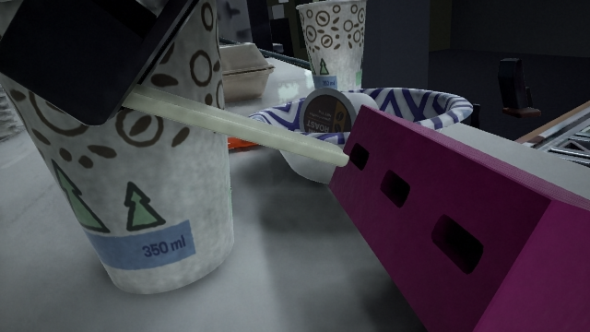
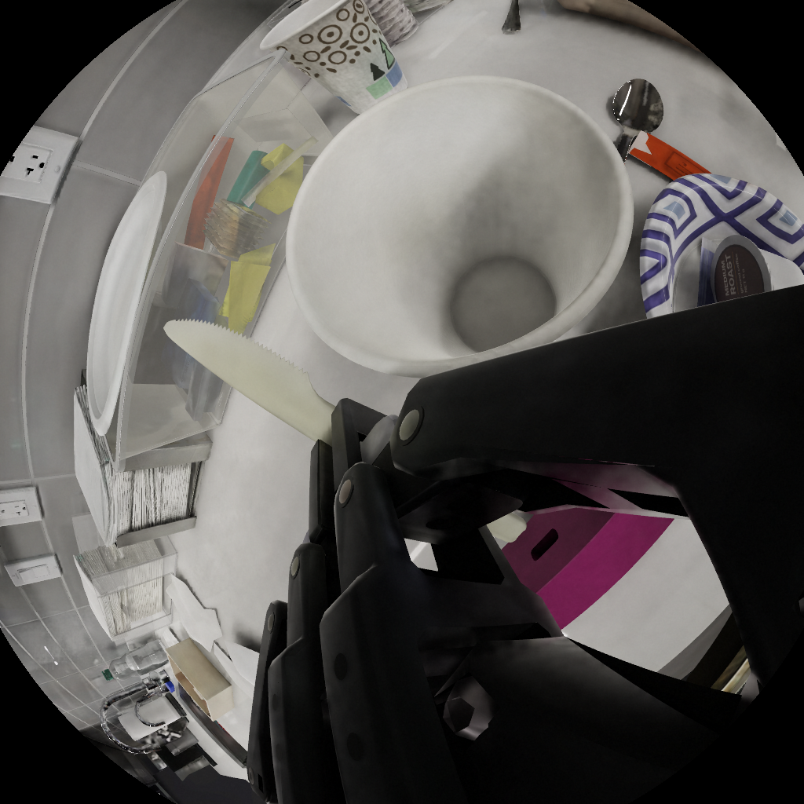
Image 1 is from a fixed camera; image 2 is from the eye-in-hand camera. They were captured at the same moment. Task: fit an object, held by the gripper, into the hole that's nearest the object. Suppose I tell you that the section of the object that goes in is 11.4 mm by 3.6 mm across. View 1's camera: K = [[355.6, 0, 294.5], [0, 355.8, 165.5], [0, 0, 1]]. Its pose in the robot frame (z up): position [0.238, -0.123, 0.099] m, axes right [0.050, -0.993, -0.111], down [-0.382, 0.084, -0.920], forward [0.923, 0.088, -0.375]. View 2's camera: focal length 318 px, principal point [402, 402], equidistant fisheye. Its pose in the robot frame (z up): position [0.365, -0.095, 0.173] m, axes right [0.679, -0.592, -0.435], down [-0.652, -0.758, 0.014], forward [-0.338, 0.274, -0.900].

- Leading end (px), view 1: [343, 157]
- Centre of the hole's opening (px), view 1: [394, 187]
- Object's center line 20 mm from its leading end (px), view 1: [274, 136]
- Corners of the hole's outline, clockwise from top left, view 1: [388, 167], [412, 187], [401, 210], [378, 188]
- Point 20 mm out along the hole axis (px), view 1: [331, 169]
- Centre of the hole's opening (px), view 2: [544, 544]
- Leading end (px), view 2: [519, 533]
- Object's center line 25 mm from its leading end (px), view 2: [465, 504]
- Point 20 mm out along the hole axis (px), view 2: [508, 527]
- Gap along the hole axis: 17.2 mm
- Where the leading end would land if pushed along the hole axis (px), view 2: [550, 548]
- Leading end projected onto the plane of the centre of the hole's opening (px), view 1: [397, 173]
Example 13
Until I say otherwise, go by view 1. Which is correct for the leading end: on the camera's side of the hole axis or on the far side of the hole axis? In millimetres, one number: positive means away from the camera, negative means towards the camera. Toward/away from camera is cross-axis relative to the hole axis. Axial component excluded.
0.7
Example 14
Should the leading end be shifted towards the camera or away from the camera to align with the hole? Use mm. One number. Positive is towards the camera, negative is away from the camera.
0.7
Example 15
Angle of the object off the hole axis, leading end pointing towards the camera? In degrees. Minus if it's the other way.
0
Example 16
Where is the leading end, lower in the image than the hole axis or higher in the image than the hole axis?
Higher
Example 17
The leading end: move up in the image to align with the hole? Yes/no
No
